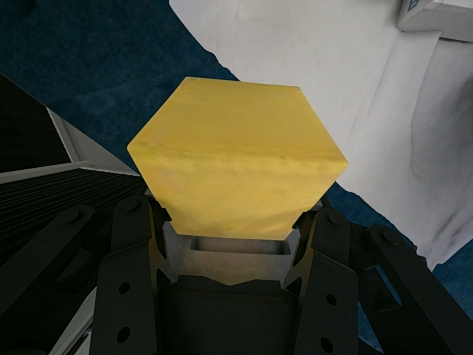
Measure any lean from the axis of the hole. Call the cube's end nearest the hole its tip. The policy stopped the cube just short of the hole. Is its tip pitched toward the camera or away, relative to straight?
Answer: Its tip is pitched away from the camera.

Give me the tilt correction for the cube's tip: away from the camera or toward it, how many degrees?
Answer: Toward the camera, 8°

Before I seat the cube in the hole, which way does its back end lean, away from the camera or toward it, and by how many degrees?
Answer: Toward the camera, by 8 degrees.

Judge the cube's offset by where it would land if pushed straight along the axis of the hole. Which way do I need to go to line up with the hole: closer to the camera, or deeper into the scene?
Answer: Deeper into the scene.

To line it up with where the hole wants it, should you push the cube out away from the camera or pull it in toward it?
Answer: Push out

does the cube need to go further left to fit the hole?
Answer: no

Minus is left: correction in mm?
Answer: 8 mm
